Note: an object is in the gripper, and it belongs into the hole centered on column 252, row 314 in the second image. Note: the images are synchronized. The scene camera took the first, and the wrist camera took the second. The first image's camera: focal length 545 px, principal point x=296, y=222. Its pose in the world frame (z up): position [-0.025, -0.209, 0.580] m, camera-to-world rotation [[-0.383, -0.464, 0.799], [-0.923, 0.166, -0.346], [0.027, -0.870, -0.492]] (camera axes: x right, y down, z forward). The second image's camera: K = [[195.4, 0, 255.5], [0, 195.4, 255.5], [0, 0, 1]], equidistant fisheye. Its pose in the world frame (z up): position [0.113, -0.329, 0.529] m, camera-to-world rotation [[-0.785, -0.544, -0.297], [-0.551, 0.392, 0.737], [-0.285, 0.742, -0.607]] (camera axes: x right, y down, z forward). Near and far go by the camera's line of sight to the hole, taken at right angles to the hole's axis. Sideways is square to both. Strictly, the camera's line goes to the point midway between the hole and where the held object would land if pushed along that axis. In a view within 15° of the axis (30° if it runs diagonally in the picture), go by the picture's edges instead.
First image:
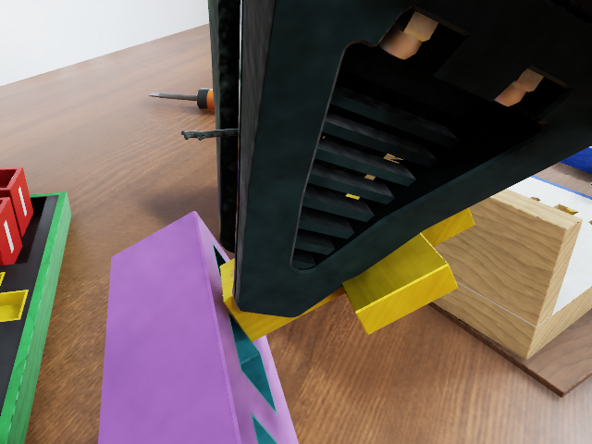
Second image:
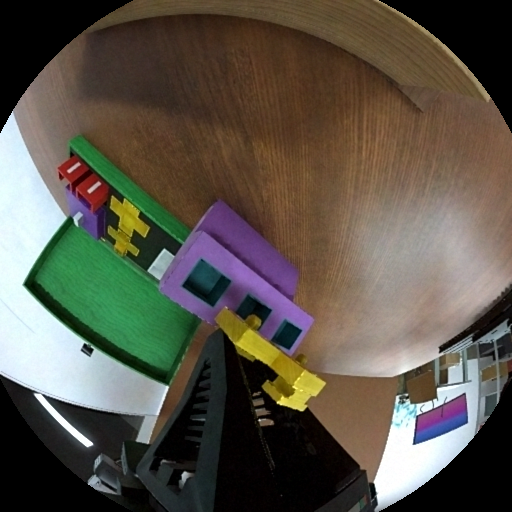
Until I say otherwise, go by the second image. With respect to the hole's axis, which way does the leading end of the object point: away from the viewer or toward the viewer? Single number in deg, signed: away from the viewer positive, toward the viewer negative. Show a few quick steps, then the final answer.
If it were straight, the object would be seen about 32° from end-on
It's seen about 33° from end-on
Its tail end leans 33 - 32 = 1° away from the viewer, so its leading end points toward the viewer
=> -1
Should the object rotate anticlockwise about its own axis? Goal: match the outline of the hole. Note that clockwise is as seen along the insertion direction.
Yes
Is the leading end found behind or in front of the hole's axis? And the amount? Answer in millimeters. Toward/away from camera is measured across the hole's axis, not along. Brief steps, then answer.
The second image: leading end at x=233, y=327, hole at x=252, y=314
The first image: leading end at x=234, y=303, hole at x=251, y=360
Let g be the gap along the axis, d the offset away from the second image's camera, and s the offset downward in the second image
s ≈ 12.4 mm
In the second image it looks -4.0 mm out along the axis: 0.55 g + 0.83 d - 0.09 s = -4.0
In the first image it looks 2.5 mm out along the axis: 0.98 g - 0.17 d - 0.12 s = 2.5
Solving: g = 3.1 mm, d = -5.5 mm
=> In front, 5.5 mm
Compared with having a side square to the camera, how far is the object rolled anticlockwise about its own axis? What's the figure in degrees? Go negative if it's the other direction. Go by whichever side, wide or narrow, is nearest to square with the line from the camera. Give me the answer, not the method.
8
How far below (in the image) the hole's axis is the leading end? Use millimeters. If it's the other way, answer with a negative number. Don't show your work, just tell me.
12.4
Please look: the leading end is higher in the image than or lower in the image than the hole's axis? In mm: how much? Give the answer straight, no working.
Lower, 12.4 mm
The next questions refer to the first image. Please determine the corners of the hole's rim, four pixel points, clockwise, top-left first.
x=228, y=312, x=259, y=353, x=276, y=412, x=241, y=369
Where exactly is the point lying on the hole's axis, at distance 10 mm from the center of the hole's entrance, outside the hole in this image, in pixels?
x=289, y=339
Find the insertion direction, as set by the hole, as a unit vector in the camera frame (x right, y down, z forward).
[-0.87, 0.49, 0.02]
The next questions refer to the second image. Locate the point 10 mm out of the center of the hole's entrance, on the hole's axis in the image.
x=261, y=320
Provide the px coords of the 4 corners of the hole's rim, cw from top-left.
x=248, y=293, x=272, y=310, x=256, y=333, x=231, y=318
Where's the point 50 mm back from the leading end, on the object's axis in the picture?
x=292, y=383
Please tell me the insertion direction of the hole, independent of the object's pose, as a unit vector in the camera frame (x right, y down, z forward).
[-0.45, -0.07, 0.89]
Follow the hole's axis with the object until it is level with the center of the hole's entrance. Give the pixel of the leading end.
x=231, y=325
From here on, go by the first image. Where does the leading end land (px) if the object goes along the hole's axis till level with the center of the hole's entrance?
x=223, y=309
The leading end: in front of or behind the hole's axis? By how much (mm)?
In front, 1.7 mm
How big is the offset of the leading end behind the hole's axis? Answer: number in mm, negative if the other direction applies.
-1.7
